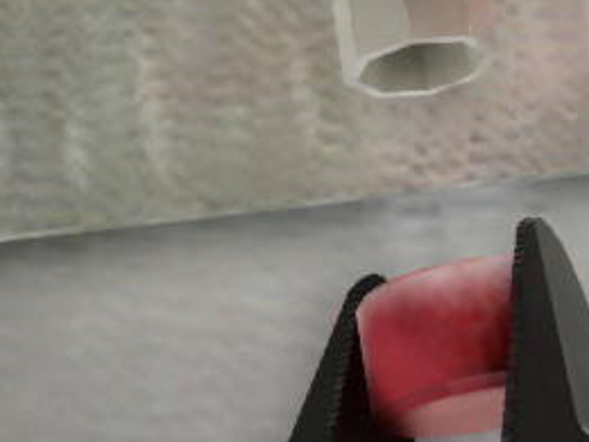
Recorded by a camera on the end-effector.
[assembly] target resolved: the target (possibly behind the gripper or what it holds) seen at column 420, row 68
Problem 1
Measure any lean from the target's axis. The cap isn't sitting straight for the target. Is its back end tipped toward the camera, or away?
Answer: Toward
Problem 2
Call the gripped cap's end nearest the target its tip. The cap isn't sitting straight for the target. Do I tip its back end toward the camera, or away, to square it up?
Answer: Away
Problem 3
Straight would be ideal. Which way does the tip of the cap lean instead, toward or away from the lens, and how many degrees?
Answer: Away from the lens, 5°
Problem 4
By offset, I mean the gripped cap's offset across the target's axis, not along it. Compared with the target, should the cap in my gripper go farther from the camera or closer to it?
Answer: It should go closer to the camera.
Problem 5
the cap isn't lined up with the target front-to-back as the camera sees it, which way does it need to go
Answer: forward, toward the camera
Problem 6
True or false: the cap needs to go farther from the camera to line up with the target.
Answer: False
